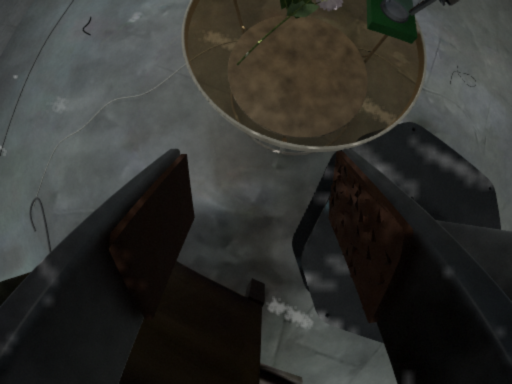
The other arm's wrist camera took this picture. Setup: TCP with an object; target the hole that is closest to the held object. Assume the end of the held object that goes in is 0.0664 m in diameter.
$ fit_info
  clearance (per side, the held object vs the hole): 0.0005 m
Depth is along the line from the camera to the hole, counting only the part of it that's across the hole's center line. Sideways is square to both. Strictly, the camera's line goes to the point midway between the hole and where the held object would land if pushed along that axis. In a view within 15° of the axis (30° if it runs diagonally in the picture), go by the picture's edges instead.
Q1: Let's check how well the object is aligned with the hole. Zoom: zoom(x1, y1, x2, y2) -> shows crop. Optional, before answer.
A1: zoom(360, 0, 460, 100)
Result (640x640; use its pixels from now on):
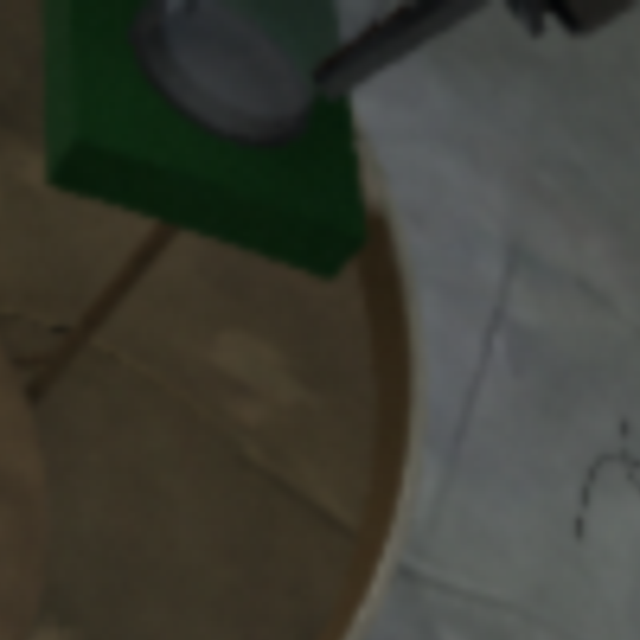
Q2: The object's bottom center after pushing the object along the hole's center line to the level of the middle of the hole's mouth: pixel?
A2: (228, 67)
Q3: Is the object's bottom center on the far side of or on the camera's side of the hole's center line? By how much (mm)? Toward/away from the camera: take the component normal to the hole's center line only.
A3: Can't tell exactly from this view: somewhere between 5.0 mm to the camera's side and 13.0 mm to the far side. I'd look again from closer, or from another side.
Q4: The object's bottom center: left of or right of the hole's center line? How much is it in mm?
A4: Unclear from this view: somewhere between 5.0 mm left and 6.0 mm right. I'd look again from closer, or from another side.
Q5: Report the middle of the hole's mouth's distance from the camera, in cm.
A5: 71.3 cm
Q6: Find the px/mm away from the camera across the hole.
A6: 1.5
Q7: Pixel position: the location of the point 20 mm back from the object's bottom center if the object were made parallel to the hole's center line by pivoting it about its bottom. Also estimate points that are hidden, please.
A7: (257, 25)
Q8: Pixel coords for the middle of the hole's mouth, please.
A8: (222, 69)
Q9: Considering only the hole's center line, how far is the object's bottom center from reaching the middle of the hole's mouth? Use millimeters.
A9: Hard to tell at this size: roughly 0 to 68 mm. A closer look would help.
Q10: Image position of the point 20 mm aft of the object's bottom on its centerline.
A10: (257, 24)
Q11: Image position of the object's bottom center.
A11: (236, 55)
